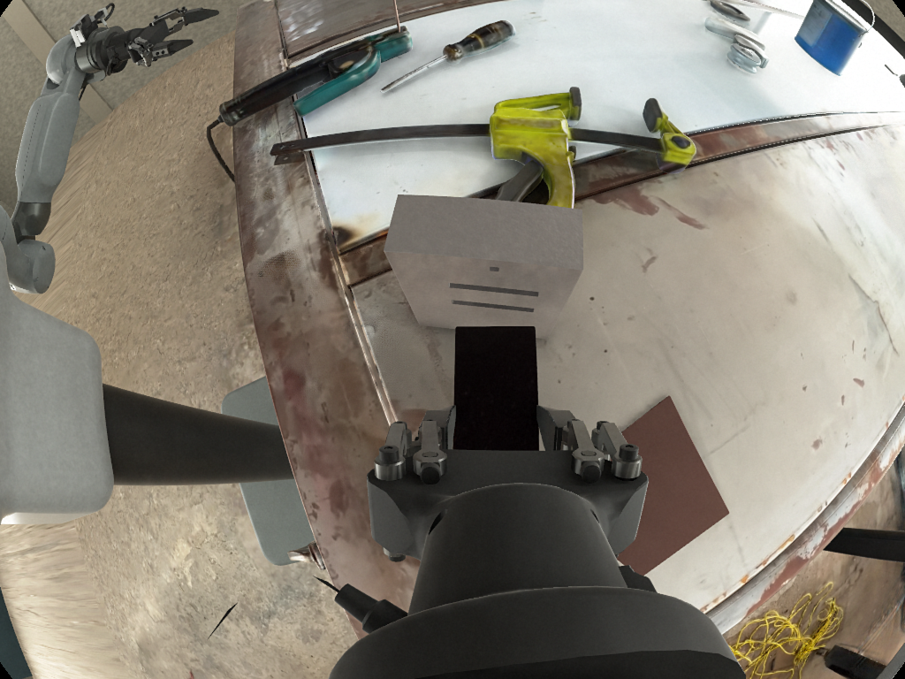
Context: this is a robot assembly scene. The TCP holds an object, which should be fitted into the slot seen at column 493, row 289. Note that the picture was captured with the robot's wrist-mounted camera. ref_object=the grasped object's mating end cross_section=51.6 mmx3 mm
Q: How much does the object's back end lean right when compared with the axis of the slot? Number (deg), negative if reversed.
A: 7

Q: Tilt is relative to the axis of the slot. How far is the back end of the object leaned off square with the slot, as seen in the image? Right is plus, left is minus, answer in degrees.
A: 7°

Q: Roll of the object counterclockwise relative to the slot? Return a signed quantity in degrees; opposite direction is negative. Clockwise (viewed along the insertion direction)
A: 0

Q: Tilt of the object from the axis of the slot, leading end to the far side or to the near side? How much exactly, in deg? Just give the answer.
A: 1° to the far side

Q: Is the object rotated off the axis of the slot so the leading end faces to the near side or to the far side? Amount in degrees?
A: 1° to the far side

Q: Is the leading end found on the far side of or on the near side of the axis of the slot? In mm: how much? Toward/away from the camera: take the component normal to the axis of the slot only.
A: 21.2 mm to the far side

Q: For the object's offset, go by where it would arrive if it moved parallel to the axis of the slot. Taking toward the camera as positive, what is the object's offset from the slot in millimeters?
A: -21.2 mm

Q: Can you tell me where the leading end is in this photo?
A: [495, 326]

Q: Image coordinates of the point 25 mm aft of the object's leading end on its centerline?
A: [495, 364]

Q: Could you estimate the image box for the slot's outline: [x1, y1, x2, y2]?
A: [447, 282, 539, 296]

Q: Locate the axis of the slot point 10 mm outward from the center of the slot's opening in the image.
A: [491, 304]

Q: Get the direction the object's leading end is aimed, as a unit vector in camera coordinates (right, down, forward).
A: [0.02, -0.95, 0.31]

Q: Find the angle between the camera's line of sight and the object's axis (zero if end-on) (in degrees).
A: 70

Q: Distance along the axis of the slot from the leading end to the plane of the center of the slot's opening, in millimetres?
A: 16.4 mm

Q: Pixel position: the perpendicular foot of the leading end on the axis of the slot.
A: [490, 314]

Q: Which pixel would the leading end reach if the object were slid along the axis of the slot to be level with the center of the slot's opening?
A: [497, 303]
